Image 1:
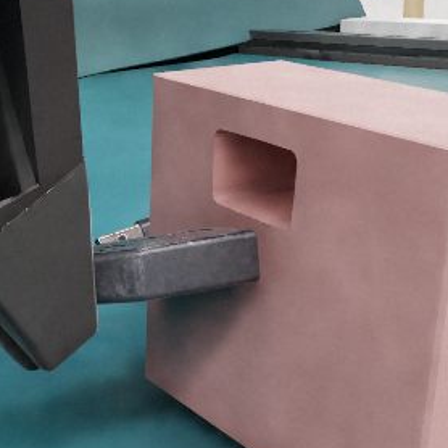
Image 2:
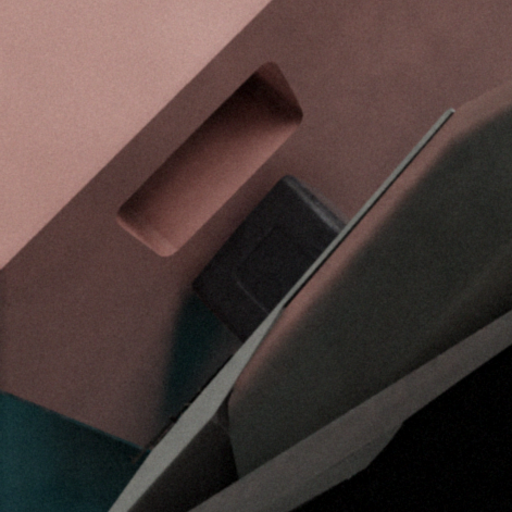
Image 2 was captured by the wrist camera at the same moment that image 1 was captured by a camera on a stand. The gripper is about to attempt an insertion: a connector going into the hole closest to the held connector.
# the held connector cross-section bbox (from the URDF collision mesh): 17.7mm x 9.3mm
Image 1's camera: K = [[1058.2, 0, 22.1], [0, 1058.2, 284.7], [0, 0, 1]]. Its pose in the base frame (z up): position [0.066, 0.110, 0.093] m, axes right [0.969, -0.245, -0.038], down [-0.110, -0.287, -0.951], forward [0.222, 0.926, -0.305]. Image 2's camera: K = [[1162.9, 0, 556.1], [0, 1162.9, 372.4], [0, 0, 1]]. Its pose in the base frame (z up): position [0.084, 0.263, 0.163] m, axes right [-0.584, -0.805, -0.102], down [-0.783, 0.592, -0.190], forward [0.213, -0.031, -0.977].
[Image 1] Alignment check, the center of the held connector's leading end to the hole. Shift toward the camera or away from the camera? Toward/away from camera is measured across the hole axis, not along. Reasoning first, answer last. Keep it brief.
Image 1: leading end at (232, 252), hole at (251, 178)
Image 2: leading end at (253, 234), hole at (216, 163)
Let g be the gap along the axis, d the offset away from image 1's camera, and s the offset downward in image 1
s ≈ 12.3 mm
In image 1 it looks 5.2 mm out along the axis: 0.79 g + 0.61 d - 0.03 s = 5.2
In image 2 it looks 3.3 mm across the axis (down is positive): 0.96 d - 0.29 s = 3.3
Solving: g = 1.5 mm, d = 7.2 mm
Answer: Toward

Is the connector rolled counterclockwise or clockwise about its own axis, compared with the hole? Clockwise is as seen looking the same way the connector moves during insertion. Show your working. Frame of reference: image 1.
Across its leading end, its midline runs from (230, 227) to (234, 278)
Matched to the hole, that would run from (233, 228) to (231, 277)
So it's rolled about 14° counterclockwise
Answer: Counterclockwise

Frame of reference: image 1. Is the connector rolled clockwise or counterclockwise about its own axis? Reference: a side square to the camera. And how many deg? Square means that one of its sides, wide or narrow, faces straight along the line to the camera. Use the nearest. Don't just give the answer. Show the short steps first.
Across its leading end, its midline runs from (230, 227) to (234, 278)
Square to the camera, that would run from (228, 227) to (236, 278)
So it's rolled about 8° clockwise
Answer: Clockwise, 8 deg

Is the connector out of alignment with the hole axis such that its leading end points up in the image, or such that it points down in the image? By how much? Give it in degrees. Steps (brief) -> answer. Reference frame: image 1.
Leading end at (232, 252)
20 mm back along its center line: (133, 269)
If it were straight, that would be at (137, 271)
The difference has a component of 2.4 px up in the image
At about 5.84 px/mm, that's 2.4 / 5.84 = 0.4 mm
Its tail end leans asin(0.4 / 20) = 1° that way, so its leading end points down in the image
Answer: Down, 1 deg

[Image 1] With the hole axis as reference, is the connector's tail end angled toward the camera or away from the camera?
Away

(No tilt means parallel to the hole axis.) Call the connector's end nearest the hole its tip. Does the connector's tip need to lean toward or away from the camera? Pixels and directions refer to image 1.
It needs to lean away from the camera.

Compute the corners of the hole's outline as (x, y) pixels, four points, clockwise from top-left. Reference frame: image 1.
(215, 126), (297, 151), (291, 233), (211, 201)

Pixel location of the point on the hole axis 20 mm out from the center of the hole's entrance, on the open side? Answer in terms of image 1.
(154, 193)

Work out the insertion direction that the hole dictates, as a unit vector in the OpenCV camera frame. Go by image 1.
[0.89, -0.17, 0.42]

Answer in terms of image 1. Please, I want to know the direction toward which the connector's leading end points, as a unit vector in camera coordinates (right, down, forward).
[0.92, -0.15, 0.36]

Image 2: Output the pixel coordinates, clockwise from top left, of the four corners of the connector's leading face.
(283, 168), (320, 185), (226, 295), (183, 286)

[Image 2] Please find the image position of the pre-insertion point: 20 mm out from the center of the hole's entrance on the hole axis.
(353, 284)

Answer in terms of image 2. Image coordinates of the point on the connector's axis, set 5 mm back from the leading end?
(282, 263)

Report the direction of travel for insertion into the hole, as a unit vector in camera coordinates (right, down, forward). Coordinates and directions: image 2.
[-0.74, -0.64, 0.20]

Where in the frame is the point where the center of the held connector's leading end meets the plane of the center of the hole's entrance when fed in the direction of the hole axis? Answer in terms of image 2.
(245, 227)

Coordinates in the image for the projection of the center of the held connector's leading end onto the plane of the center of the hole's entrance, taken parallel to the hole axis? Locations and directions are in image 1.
(238, 251)

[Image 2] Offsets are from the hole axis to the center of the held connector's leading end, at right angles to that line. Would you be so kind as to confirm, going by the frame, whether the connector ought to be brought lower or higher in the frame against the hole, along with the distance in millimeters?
Higher, 3.1 mm

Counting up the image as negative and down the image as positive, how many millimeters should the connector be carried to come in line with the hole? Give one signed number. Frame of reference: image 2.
-3.1 mm

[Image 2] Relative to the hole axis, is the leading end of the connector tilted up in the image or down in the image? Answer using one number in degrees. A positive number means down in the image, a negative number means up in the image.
-3

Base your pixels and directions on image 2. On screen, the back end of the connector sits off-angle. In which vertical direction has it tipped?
Down
